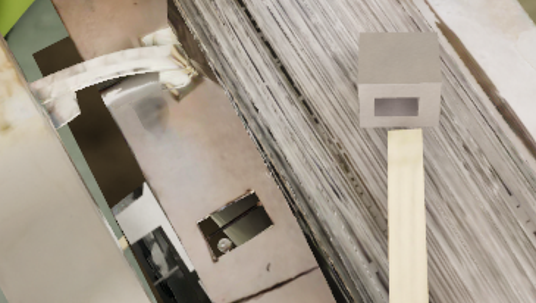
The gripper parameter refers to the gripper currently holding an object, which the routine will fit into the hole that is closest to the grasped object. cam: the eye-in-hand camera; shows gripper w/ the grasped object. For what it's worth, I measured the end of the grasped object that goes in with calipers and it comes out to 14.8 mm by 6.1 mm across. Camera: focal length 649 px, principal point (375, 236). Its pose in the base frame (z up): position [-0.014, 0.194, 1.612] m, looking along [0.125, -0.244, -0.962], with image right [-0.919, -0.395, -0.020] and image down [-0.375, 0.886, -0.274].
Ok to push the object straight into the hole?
No. Tilt the object's tail end 12° nearer to the camera, pivoting on its leading end. Twist it 7° clockwise, as seen from its tail end. Shift the object 3.3 mm to the left and 12.2 mm nearer to the camera. Then slide it straight in.
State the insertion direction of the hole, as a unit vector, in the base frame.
[0.37, -0.85, -0.37]
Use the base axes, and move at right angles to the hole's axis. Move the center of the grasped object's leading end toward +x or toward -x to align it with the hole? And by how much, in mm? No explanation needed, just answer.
+x, 5.2 mm
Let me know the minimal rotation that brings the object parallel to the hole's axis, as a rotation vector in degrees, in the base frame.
[11, 5, 0]
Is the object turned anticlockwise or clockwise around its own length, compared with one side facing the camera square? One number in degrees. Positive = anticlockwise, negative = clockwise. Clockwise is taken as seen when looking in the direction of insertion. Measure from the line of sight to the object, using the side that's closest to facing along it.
5
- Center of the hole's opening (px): (396, 107)
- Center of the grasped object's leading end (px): (404, 133)
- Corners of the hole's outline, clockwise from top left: (373, 97), (419, 97), (418, 116), (373, 116)
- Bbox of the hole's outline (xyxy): [373, 97, 419, 116]
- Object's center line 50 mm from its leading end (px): (406, 240)
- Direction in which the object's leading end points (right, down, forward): [0.00, -0.90, 0.43]
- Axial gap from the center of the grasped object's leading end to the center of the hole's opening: 2.9 mm
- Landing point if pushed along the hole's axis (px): (404, 128)
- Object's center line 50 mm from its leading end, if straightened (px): (408, 225)
